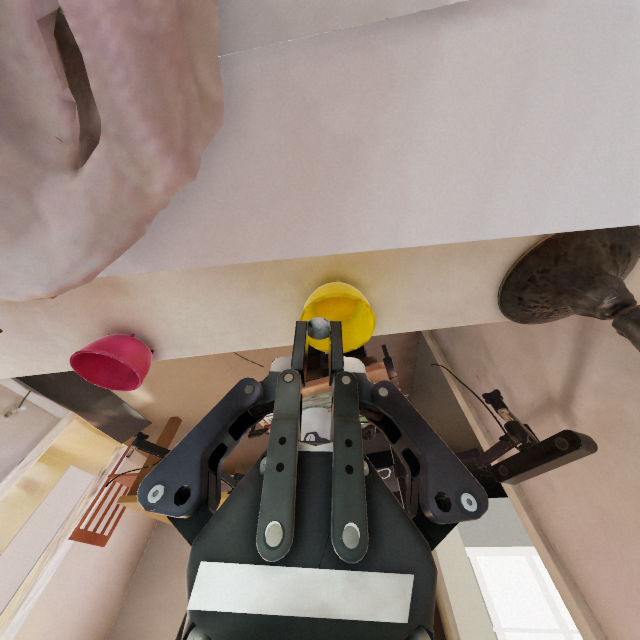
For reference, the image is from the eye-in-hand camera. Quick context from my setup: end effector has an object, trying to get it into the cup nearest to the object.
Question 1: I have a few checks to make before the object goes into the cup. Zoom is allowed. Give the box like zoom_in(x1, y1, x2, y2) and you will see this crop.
zoom_in(240, 240, 410, 410)
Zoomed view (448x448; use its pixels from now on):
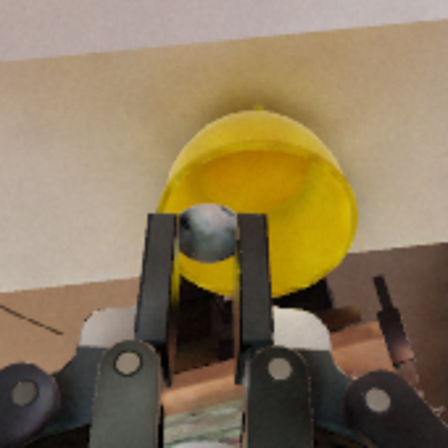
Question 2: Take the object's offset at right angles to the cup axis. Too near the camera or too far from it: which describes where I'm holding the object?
Too near the camera.
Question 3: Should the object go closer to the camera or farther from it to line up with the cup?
Farther
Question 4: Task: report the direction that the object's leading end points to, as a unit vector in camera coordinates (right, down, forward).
[0.02, -0.67, 0.74]
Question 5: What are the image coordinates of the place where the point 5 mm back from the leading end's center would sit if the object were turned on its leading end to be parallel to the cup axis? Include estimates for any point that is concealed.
(208, 237)
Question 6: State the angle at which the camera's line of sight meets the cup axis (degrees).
40
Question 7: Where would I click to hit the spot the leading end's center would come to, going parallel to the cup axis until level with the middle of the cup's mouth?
(209, 197)
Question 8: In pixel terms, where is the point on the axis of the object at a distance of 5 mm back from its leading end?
(208, 238)
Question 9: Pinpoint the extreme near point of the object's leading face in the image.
(207, 199)
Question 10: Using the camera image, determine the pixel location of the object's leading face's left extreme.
(175, 225)
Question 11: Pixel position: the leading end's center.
(208, 225)
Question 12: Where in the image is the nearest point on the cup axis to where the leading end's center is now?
(258, 257)
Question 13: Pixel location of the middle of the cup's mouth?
(256, 229)
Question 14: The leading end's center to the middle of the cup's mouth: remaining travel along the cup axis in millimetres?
12.0 mm
